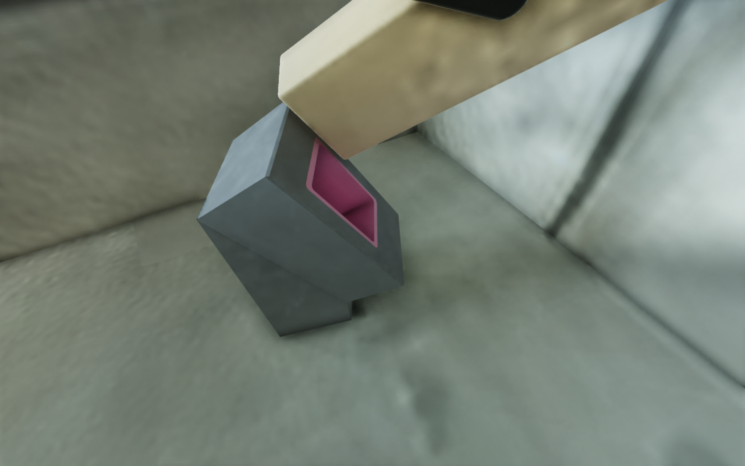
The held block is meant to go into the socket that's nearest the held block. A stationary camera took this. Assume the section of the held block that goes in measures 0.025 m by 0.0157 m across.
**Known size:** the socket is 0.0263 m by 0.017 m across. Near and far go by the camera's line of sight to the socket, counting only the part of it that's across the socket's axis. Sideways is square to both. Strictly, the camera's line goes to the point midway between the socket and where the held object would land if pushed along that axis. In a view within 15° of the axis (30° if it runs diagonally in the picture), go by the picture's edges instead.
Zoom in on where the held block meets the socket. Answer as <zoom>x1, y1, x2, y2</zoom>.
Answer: <zoom>150, 0, 520, 370</zoom>
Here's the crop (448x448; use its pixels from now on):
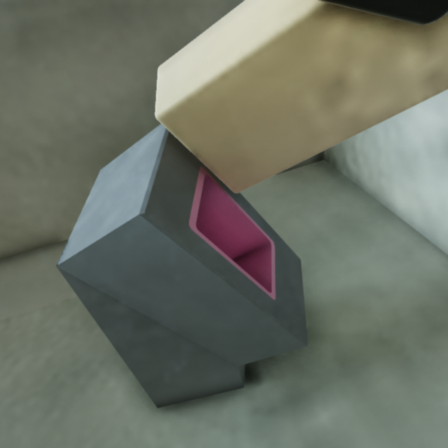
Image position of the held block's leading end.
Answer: (199, 136)
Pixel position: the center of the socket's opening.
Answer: (240, 236)
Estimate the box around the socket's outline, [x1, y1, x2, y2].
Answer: [195, 172, 272, 294]
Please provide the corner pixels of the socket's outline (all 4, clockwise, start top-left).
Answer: (204, 172), (271, 242), (272, 294), (195, 228)
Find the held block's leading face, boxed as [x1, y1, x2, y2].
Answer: [152, 65, 236, 197]
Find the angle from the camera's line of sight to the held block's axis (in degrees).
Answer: 67
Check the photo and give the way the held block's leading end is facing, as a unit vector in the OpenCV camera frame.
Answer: [-0.86, 0.34, 0.39]
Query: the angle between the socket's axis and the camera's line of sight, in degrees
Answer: 63
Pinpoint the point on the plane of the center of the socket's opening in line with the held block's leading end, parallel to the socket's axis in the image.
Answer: (190, 142)
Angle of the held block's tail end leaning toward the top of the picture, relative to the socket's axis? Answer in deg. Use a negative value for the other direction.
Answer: -1
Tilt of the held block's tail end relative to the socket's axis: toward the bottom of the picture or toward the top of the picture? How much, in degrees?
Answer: 1° down
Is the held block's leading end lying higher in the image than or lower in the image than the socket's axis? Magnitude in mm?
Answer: 22.1 mm higher
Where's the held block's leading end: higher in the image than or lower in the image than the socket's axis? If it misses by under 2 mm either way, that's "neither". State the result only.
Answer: Higher
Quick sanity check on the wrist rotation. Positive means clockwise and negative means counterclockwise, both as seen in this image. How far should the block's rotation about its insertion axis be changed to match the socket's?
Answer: 11°
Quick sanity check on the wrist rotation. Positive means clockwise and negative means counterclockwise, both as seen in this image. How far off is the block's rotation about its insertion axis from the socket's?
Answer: -11°
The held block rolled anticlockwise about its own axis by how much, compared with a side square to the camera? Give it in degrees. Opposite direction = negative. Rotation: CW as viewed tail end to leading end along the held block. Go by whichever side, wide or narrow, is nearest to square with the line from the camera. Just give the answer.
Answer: 32
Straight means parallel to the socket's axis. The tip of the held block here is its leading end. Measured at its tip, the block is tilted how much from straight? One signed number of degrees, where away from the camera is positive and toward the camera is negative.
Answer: -2°
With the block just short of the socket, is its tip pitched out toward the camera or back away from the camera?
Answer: Out toward the camera
